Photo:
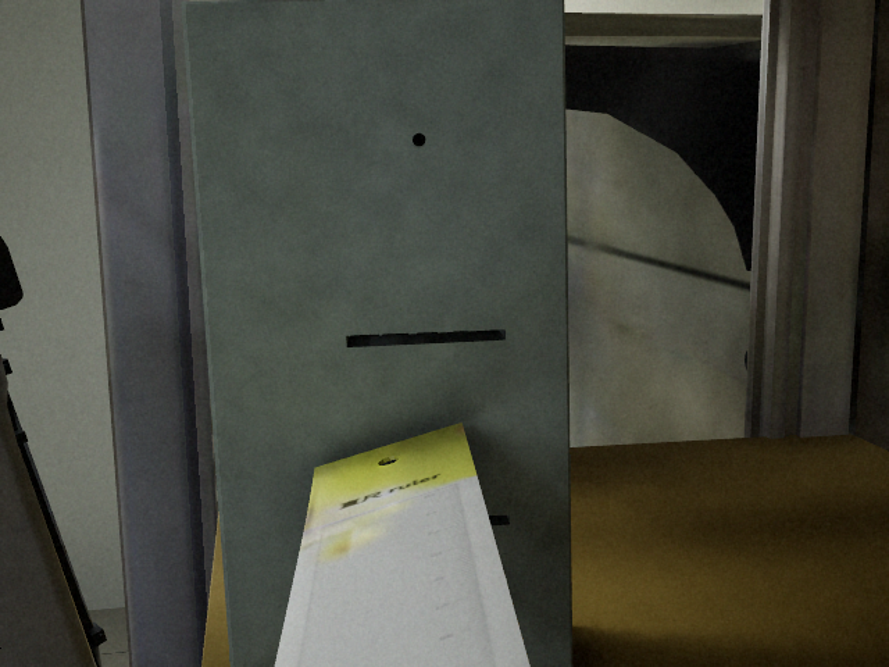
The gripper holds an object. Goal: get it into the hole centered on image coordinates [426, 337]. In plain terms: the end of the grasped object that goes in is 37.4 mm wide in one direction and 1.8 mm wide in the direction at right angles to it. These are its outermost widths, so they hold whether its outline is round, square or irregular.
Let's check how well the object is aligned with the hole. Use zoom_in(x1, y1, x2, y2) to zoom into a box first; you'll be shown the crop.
zoom_in(160, 157, 670, 667)
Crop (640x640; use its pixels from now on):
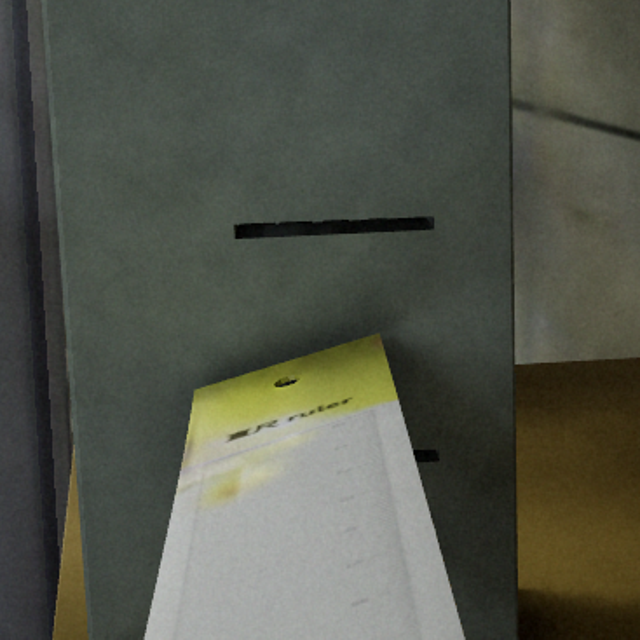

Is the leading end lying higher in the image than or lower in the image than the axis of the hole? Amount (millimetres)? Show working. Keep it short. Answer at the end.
Leading end at [287, 363], hole at [334, 227]
Gap along the axis ≈ 2.5 mm
Pushed straight in, it lands at [287, 360]
Its miss has a component of 132.6 px down in the image
Scale that way ≈ 5.03 px/mm
Offset = 132.6 / 5.03 = 26.4 mm
So: Lower, 26.4 mm

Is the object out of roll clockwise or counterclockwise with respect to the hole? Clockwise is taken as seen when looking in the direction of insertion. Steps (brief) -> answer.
Across its leading end, its midline runs from [195, 392] to [380, 335]
Matched to the hole, that would run from [190, 368] to [384, 359]
So it's rolled about 15° counterclockwise
So: Counterclockwise

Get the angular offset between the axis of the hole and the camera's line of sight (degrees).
10°

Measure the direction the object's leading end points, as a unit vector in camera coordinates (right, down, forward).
[-0.05, -0.17, 0.98]
